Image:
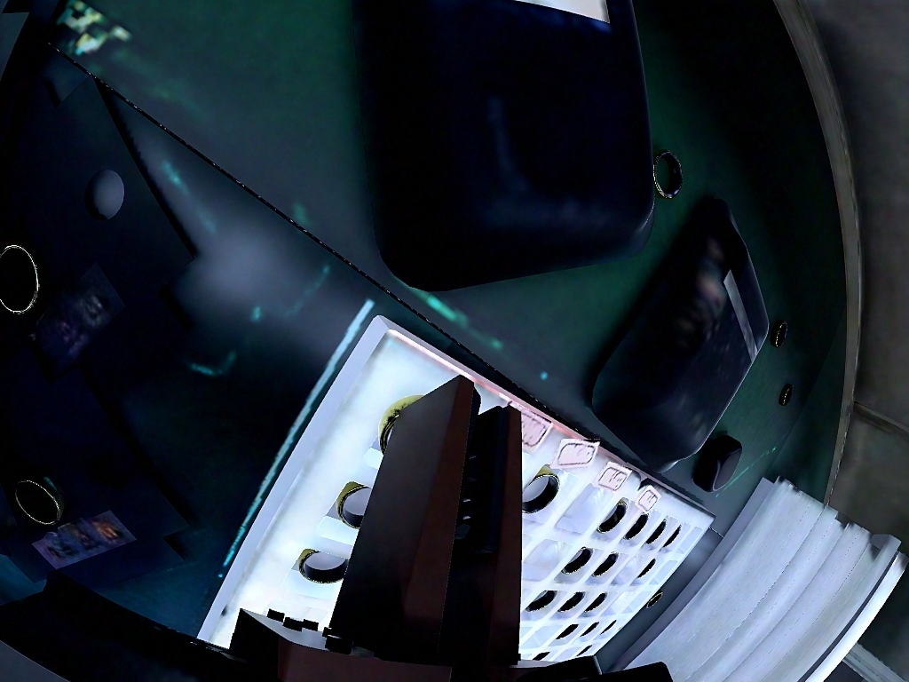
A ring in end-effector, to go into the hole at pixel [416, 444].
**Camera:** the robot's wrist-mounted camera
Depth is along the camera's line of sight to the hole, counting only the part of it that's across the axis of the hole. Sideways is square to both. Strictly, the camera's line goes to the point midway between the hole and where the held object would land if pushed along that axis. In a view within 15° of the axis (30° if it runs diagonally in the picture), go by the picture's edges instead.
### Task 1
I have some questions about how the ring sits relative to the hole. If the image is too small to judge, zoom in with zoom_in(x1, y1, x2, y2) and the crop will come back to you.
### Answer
zoom_in(260, 240, 560, 540)
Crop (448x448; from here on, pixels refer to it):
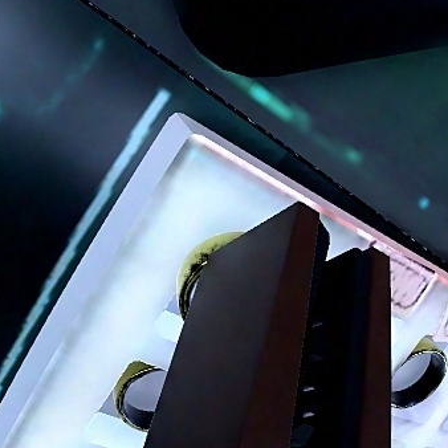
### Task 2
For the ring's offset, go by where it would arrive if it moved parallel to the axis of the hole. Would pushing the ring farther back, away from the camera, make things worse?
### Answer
No
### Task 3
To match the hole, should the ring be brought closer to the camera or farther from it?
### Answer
Farther
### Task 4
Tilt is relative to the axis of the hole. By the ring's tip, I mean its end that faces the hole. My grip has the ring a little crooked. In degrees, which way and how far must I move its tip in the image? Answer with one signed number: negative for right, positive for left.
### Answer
9.9°
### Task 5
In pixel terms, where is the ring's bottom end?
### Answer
[234, 279]
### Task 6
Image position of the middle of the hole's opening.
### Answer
[233, 305]
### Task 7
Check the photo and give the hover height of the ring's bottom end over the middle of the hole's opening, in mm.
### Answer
9
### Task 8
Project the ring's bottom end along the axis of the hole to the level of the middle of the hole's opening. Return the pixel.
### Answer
[221, 259]
